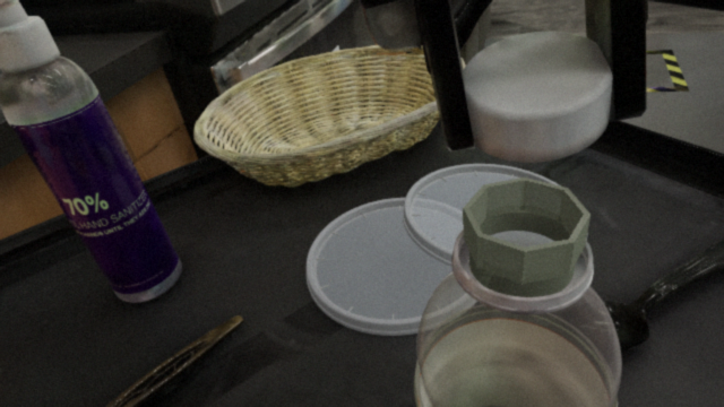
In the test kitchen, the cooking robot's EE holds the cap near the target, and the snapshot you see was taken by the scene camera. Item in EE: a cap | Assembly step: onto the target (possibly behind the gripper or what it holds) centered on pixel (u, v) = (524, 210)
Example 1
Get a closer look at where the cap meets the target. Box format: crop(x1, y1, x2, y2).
crop(350, 10, 690, 350)
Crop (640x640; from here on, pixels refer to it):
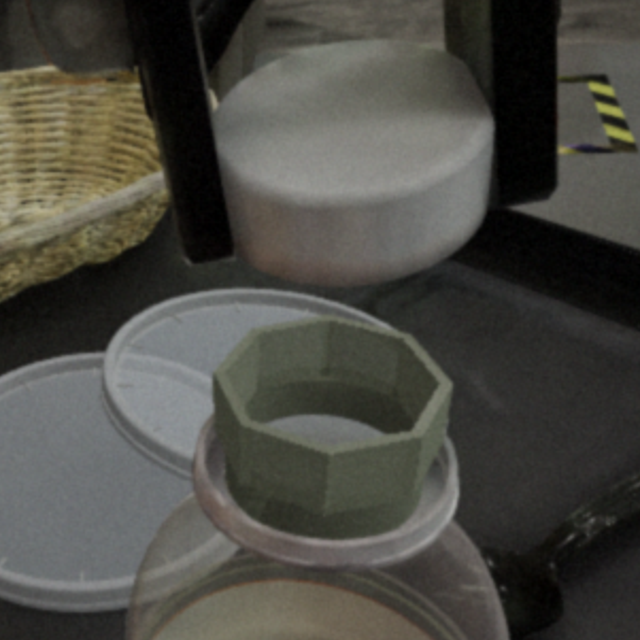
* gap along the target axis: 15.2 mm
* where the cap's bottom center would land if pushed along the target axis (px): (339, 293)
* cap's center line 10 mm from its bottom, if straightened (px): (352, 128)

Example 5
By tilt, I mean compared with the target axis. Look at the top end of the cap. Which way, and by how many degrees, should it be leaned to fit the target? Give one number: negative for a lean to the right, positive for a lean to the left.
-4°

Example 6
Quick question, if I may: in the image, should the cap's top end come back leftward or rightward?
It should come back 4° rightward.
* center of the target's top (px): (329, 376)

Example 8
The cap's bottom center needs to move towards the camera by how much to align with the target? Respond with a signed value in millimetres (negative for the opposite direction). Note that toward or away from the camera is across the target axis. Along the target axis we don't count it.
19.8

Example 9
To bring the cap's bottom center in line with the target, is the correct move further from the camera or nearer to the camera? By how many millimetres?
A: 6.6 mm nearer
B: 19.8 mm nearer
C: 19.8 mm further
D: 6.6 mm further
B
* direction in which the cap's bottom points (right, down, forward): [0.27, 0.65, 0.71]

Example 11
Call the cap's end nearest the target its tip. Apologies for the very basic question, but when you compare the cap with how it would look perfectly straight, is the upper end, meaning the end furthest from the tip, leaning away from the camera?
No
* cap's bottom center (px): (346, 198)
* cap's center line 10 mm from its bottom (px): (345, 137)
